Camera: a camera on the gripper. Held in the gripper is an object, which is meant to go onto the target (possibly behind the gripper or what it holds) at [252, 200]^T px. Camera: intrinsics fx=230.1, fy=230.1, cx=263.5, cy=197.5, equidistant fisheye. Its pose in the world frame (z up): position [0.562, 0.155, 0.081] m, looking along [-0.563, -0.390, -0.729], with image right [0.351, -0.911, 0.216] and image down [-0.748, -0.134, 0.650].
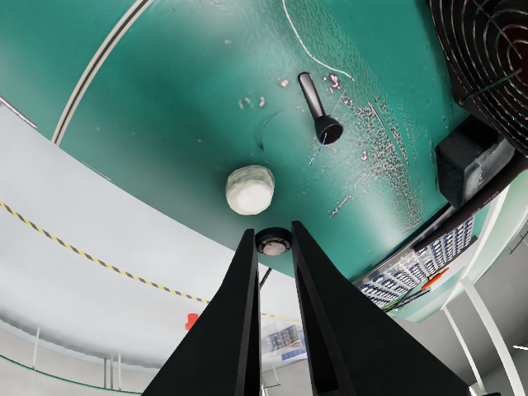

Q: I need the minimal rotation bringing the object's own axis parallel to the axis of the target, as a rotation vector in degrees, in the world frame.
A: [8, 6, 0]
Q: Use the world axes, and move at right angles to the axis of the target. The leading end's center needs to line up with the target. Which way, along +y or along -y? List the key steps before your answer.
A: Move right ≈ -4.0 mm, along [0.53, -0.85, 0.00]
Move farther from the camera ≈ 3.9 mm, along [-0.85, -0.53, 0.00]
y: -4.0 × -0.85 + 3.9 × -0.53 = 1.3 mm
Answer: +y
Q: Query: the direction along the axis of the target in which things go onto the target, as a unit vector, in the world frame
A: [0.00, 0.00, -1.00]
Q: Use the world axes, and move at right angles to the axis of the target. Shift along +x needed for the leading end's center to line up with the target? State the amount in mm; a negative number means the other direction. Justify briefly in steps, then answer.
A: Move right ≈ -4.0 mm, along [0.53, -0.85, 0.00]
Move farther from the camera ≈ 3.9 mm, along [-0.85, -0.53, 0.00]
x: -4.0 × 0.53 + 3.9 × -0.85 = -5.4 mm
Answer: -5.4
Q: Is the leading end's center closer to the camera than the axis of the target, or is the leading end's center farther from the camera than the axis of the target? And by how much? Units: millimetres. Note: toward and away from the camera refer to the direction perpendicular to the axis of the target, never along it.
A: closer, 3.9 mm
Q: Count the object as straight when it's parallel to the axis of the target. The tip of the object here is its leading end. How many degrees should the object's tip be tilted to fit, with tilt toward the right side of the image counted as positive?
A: -9°
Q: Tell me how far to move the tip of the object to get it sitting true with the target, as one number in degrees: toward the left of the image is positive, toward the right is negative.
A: 9°
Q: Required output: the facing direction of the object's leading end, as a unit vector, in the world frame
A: [0.10, -0.13, -0.99]
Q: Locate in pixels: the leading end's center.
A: (273, 239)
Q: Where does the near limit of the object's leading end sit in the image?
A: (270, 227)
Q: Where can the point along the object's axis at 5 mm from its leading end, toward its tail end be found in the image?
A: (274, 249)
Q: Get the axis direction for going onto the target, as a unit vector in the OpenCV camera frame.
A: [-0.22, -0.65, 0.73]
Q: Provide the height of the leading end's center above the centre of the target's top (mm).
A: 29.4 mm
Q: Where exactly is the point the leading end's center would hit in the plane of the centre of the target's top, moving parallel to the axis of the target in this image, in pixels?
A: (258, 192)
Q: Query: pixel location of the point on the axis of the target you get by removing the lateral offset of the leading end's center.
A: (265, 247)
